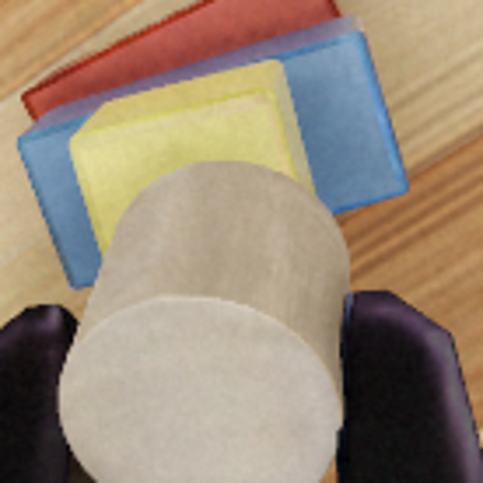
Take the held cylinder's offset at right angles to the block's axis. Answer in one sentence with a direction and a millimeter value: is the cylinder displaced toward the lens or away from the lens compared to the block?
It is displaced 3.1 mm toward the lens.

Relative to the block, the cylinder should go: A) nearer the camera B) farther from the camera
B

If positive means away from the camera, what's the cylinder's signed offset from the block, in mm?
-3.1 mm

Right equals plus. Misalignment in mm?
6.5 mm

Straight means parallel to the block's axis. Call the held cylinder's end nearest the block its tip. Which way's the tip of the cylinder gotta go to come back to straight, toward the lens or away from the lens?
Away

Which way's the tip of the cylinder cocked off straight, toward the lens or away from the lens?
Toward

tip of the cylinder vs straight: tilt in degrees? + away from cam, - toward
-12°
